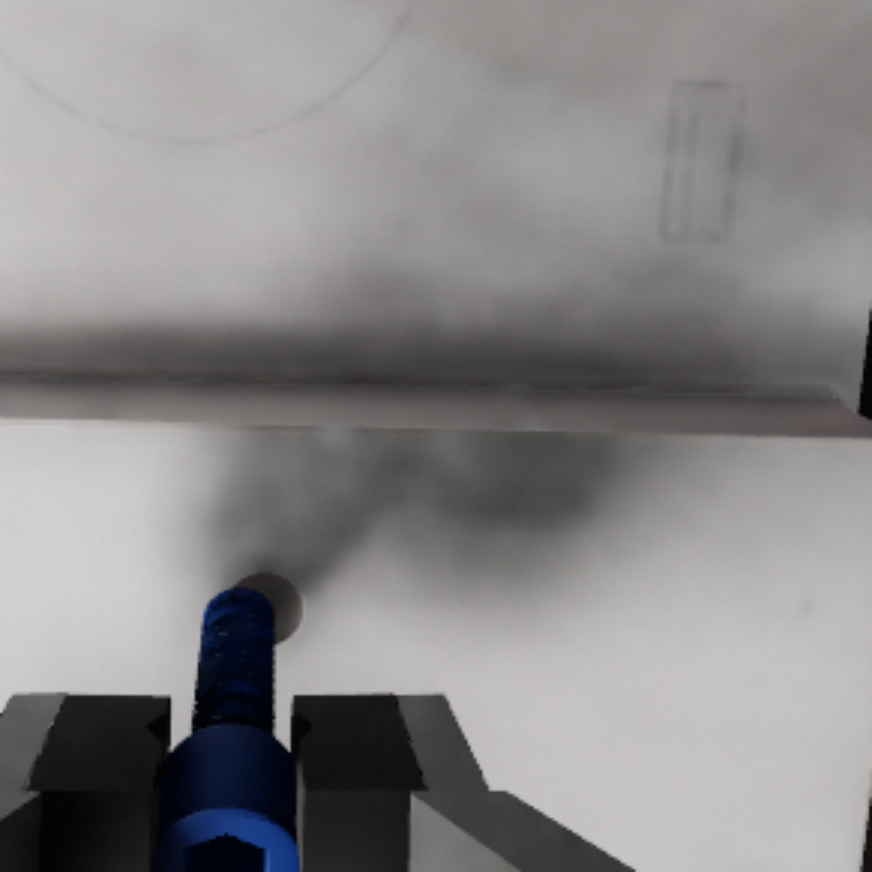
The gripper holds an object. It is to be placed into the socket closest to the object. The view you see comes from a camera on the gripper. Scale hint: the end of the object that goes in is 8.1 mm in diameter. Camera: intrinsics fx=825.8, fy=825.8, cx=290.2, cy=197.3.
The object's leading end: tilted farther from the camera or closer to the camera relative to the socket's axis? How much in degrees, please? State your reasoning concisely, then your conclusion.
Leading end at [239, 614]
20 mm back along its center line: [230, 775]
If it were straight, that would be at [230, 751]
The difference has a component of 25.6 px farther from the camera
At about 9.94 px/mm, that's 25.6 / 9.94 = 2.6 mm
Its back end leans asin(2.6 / 20) = 7° that way, so its leading end points closer to the camera
=> 7° closer

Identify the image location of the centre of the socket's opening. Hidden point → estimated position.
[263, 610]

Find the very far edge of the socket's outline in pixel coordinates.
[262, 646]

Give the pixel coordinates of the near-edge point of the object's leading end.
[240, 583]

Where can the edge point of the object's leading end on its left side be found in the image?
[203, 613]

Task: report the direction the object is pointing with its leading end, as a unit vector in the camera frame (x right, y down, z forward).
[-0.02, -0.25, 0.97]

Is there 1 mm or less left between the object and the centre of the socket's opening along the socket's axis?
Yes

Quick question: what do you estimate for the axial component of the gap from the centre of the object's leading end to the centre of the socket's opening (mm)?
1.0

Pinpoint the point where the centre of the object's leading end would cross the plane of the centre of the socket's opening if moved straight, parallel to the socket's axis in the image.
[239, 608]

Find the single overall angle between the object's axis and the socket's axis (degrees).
7
